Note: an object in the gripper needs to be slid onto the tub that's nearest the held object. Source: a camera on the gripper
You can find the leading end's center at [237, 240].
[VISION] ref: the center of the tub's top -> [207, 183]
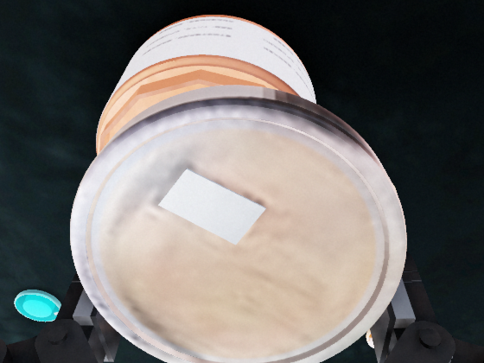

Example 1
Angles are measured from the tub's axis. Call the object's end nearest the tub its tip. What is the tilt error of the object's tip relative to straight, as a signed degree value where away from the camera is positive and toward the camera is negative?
+11°

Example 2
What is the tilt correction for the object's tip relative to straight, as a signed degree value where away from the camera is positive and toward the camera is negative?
-11°
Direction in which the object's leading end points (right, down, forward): [0.05, -0.48, 0.87]

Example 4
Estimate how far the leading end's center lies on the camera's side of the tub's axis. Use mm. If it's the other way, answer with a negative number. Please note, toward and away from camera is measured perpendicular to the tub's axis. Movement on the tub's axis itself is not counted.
11.4

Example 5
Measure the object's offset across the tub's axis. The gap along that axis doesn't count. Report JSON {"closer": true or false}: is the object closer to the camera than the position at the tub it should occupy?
{"closer": true}
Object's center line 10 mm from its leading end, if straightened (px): [235, 267]
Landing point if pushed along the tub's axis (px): [242, 161]
